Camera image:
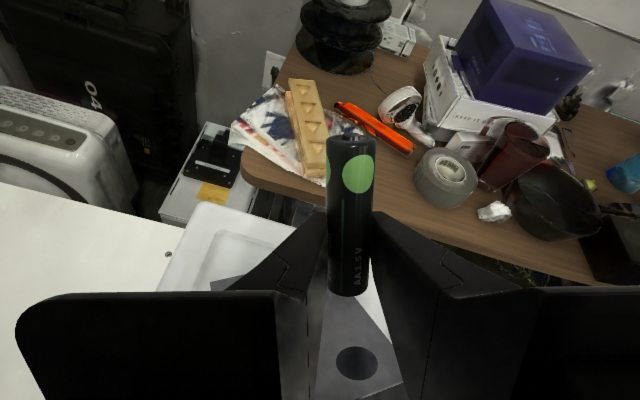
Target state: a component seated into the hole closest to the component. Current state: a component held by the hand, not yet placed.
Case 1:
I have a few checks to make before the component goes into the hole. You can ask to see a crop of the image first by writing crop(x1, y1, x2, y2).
crop(210, 60, 530, 380)
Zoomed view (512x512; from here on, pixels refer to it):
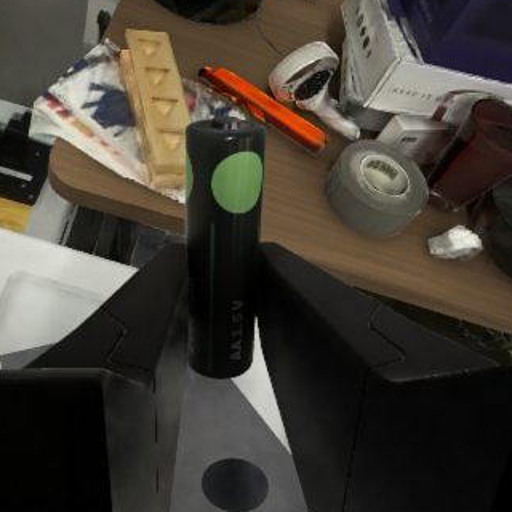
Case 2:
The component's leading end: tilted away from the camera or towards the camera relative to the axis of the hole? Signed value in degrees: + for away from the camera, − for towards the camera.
0
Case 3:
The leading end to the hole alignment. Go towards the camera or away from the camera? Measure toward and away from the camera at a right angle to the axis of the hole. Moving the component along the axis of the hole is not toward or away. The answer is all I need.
Towards
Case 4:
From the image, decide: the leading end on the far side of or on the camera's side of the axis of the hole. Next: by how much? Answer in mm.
Far side, 3.5 mm
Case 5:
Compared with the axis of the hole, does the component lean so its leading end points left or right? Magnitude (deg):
0°
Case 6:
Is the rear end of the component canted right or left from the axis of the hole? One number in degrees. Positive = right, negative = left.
0
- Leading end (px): [218, 359]
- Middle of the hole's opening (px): [234, 483]
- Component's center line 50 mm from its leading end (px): [225, 122]
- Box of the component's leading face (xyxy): [185, 340, 252, 381]
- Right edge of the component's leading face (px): [253, 361]
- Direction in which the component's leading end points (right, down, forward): [0.01, 0.93, 0.37]
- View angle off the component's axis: 54°
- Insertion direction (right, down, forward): [0.01, 0.93, 0.37]
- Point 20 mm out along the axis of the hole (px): [237, 412]
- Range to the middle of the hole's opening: 13.6 cm
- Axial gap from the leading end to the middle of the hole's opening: 30.4 mm
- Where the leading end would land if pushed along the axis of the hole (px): [216, 470]
